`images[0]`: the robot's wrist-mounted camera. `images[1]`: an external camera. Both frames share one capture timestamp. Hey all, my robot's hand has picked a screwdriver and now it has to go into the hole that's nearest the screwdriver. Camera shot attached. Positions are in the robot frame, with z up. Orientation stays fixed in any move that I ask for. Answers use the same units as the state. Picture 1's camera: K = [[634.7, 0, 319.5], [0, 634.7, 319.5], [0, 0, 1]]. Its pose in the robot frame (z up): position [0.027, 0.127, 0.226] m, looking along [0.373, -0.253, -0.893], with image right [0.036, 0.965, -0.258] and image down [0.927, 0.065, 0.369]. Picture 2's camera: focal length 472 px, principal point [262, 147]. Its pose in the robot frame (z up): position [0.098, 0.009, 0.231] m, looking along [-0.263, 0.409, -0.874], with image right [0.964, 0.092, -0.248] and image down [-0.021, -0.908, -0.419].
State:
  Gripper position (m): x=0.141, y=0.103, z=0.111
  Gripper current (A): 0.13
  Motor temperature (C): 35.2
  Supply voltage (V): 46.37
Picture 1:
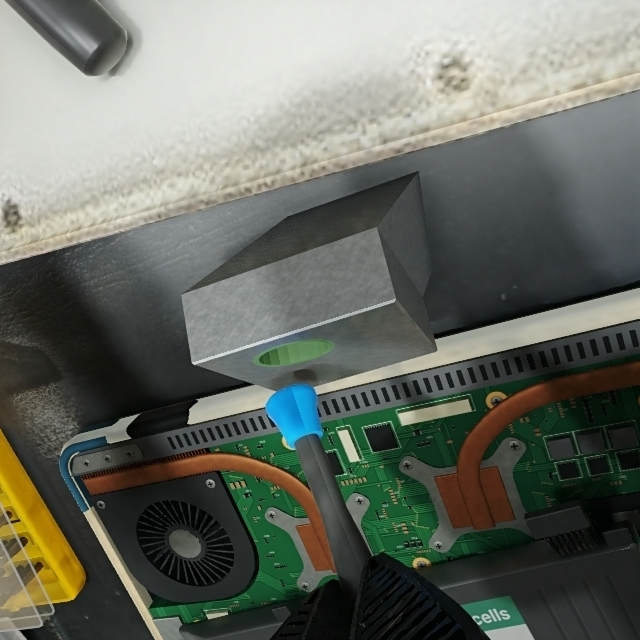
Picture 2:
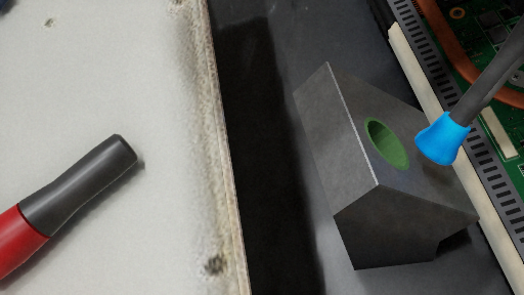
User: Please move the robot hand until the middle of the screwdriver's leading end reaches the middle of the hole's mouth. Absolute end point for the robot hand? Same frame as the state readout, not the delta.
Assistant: x=0.127, y=0.106, z=0.113
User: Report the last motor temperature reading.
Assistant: 35.2 C
